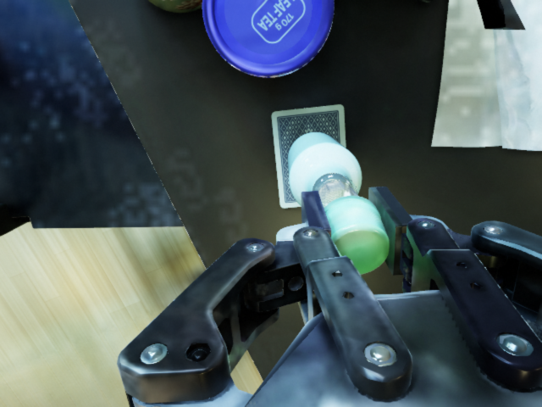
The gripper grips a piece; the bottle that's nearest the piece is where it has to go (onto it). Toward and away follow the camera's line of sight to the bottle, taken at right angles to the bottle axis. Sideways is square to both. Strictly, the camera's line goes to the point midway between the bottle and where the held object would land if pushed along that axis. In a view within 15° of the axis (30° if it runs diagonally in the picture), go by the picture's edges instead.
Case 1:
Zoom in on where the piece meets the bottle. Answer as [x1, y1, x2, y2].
[290, 160, 400, 270]
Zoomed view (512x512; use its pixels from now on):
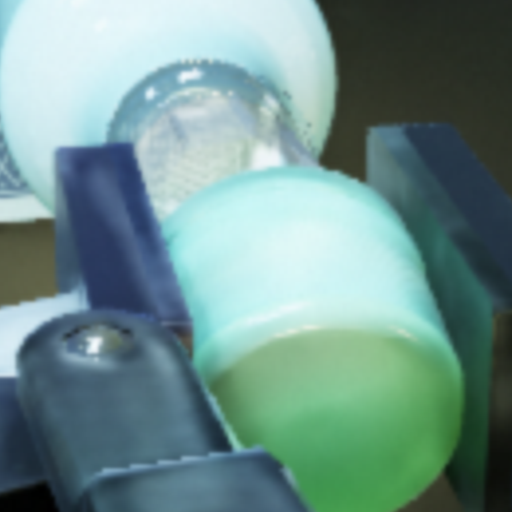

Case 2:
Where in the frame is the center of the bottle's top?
[233, 218]

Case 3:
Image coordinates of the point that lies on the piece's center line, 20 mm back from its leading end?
[317, 428]

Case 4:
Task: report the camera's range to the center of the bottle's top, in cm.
19.3 cm

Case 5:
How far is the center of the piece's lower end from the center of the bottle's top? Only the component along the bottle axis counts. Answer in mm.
28.6 mm

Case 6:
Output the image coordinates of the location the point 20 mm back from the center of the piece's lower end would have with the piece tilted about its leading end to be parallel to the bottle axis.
[312, 362]

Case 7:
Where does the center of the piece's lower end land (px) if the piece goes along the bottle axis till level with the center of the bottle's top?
[228, 202]

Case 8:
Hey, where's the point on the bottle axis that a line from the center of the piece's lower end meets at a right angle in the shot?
[277, 303]

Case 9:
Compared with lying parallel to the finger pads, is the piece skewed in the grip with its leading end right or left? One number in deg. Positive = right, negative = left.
1

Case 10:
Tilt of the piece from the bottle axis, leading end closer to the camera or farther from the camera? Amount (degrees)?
Closer, 16°

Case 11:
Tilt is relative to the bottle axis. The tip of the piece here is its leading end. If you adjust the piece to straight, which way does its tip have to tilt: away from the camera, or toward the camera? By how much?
Away from the camera, 16 degrees

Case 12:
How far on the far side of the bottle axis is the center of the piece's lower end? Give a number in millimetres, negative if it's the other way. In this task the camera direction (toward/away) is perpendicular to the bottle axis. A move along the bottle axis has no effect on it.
-1.8
